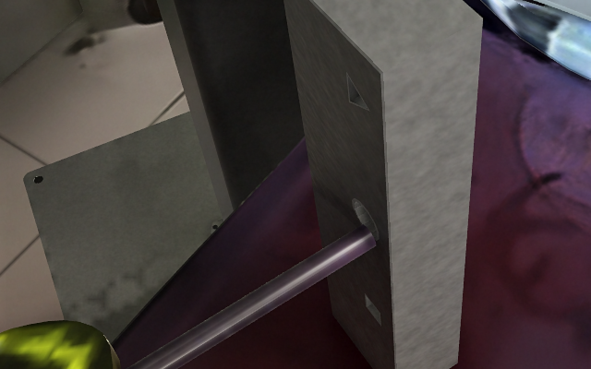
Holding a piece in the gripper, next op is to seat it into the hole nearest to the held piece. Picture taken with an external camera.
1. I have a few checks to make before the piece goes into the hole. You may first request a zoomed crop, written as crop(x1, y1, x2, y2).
crop(290, 200, 400, 310)
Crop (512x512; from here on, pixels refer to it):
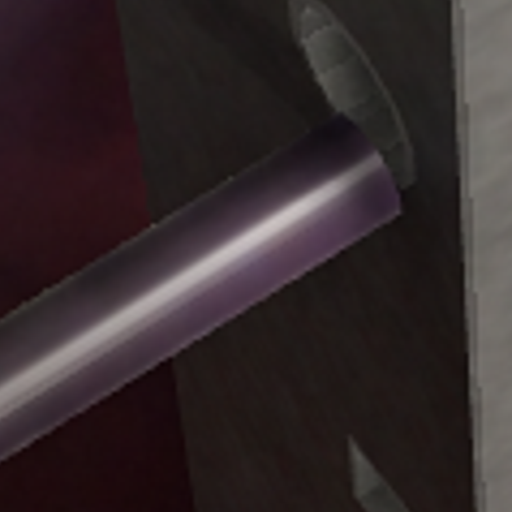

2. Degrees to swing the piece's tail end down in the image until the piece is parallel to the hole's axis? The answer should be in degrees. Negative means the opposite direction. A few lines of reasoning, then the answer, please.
Leading end at [368, 162]
20 mm back along its center line: [118, 327]
If it were straight, that would be at [111, 314]
The difference has a component of 15.0 px down in the image
At about 15.55 px/mm, that's 15.0 / 15.55 = 1.0 mm
Its tail end leans asin(1.0 / 20) = 3° that way, so its leading end points up in the image
=> -3

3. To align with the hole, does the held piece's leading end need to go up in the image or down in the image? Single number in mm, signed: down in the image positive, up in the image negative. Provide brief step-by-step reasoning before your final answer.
Leading end at [368, 162], hole at [351, 90]
Gap along the axis ≈ 1.1 mm
Pushed straight in, it lands at [382, 154]
Its miss has a component of 71.2 px down in the image
Scale that way ≈ 15.3 px/mm
Offset = 71.2 / 15.3 = 4.7 mm
=> -4.7
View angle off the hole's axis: 74°
